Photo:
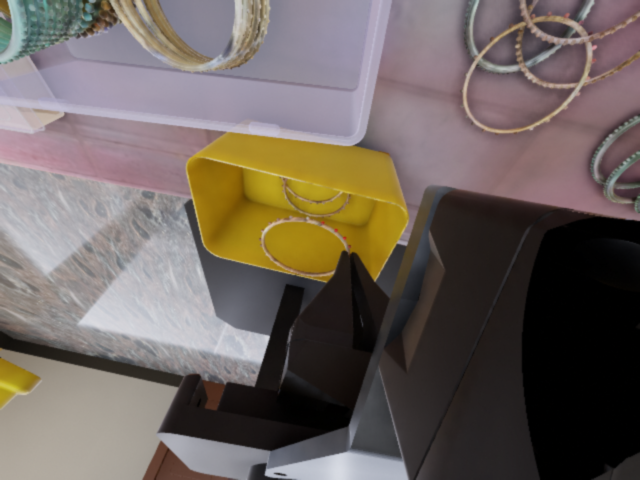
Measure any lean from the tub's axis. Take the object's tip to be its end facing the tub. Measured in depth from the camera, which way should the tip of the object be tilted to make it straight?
Away from the camera
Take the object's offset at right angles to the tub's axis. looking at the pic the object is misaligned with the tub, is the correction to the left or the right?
to the left
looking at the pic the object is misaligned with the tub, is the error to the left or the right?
to the right
